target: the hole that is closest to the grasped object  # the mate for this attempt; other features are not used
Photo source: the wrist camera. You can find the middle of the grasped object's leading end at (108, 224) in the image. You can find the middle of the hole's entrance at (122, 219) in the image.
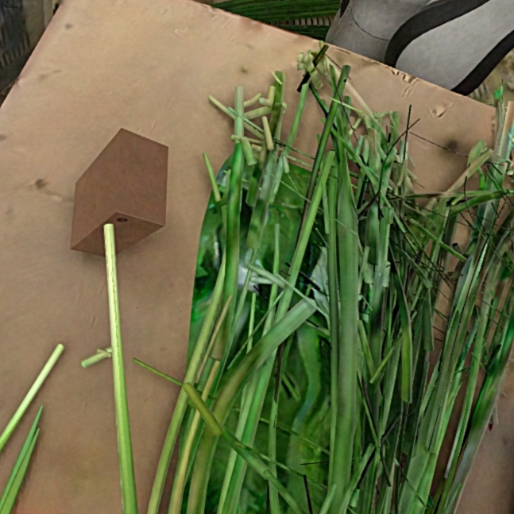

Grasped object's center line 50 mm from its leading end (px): (115, 318)
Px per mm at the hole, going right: 1.9
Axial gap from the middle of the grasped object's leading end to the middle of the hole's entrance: 5 mm
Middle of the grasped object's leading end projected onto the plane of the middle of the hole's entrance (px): (109, 214)
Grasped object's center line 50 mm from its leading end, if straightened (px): (102, 320)
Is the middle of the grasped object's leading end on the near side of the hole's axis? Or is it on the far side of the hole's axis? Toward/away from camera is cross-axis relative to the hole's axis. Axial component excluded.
Near side
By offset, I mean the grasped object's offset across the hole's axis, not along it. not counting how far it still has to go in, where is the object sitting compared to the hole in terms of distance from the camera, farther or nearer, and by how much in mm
nearer, 5 mm
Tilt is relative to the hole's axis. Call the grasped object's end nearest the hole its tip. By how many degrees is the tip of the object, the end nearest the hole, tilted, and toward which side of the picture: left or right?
7° to the left
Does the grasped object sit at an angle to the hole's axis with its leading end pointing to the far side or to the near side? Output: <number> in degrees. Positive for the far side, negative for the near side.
5
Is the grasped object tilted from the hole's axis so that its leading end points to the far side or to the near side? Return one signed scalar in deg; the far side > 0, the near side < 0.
5
